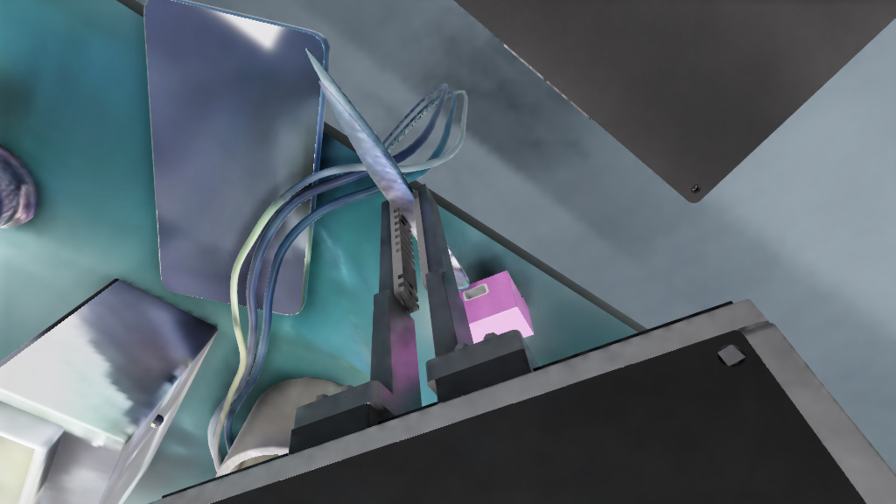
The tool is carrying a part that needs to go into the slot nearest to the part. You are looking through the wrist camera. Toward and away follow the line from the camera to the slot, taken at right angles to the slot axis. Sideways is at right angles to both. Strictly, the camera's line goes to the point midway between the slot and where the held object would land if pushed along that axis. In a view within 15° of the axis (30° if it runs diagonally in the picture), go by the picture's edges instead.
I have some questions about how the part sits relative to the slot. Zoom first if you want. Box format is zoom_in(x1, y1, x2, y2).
zoom_in(440, 240, 540, 340)
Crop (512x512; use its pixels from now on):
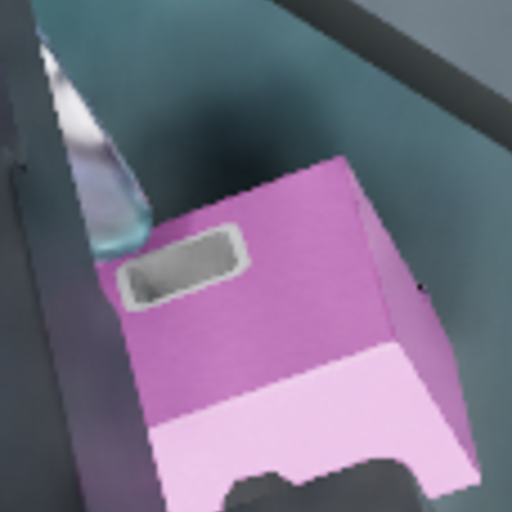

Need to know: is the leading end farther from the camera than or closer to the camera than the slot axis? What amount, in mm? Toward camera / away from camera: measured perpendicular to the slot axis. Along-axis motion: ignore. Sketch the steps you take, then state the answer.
Leading end at [121, 245], slot at [181, 267]
Gap along the axis ≈ 1.9 mm
Pushed straight in, it lands at [127, 255]
Its miss has a component of 41.1 px farther from the camera
Scale that way ≈ 7.7 px/mm
Offset = 41.1 / 7.7 = 5.3 mm
=> 5.3 mm farther

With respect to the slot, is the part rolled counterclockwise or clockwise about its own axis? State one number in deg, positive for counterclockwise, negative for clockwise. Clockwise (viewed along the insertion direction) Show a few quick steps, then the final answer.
Across its leading end, its midline runs from [86, 258] to [155, 233]
Matched to the slot, that would run from [86, 258] to [155, 233]
So it's rolled about 0°
=> 0

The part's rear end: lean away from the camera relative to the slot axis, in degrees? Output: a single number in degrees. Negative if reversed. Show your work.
Leading end at [121, 245]
10 mm back along its center line: [82, 190]
If it were straight, that would be at [82, 193]
The difference has a component of 2.3 px farther from the camera
At about 7.62 px/mm, that's 2.3 / 7.62 = 0.3 mm
Its rear end leans asin(0.3 / 10) = 2° that way, so its leading end points closer to the camera
=> 2

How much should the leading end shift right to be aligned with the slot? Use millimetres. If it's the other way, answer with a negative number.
3.7

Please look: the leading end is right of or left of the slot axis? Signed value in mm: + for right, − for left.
-3.7
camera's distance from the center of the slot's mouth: 24.1 cm
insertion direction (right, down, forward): [0.40, 0.57, 0.71]
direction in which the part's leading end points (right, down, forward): [0.40, 0.60, 0.69]
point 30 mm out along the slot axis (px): [63, 100]
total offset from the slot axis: 6.5 mm
